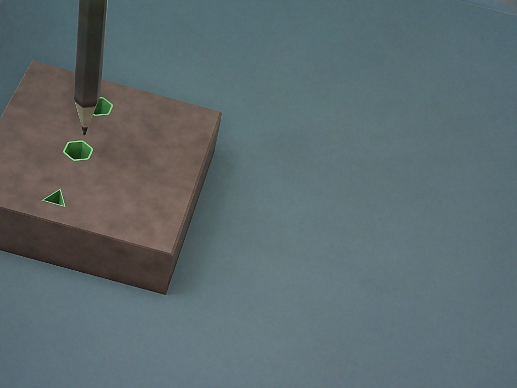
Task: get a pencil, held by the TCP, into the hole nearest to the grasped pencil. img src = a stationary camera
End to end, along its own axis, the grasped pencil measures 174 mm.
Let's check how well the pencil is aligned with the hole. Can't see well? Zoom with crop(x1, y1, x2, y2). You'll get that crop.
crop(10, 50, 130, 170)
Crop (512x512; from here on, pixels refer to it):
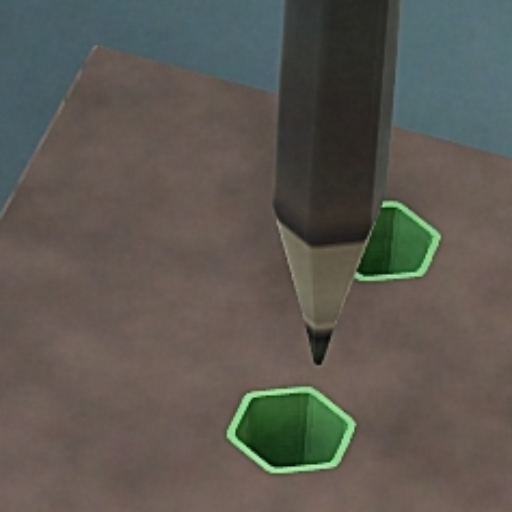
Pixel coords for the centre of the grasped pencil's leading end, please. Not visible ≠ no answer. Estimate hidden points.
(318, 361)
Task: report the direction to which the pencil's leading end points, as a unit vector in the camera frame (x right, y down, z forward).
[-0.16, 0.66, 0.73]
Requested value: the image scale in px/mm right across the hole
15.0
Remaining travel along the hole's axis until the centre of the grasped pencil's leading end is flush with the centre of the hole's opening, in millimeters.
7.8 mm
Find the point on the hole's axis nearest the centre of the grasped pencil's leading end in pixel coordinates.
(297, 348)
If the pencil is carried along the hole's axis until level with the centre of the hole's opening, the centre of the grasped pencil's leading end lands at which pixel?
(311, 442)
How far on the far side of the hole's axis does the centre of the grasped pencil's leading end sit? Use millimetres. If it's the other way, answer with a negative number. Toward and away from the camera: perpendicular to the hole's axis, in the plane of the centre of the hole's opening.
-1.1
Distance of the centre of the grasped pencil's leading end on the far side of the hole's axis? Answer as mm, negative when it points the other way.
-1.1
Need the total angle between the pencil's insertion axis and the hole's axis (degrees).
0.5°
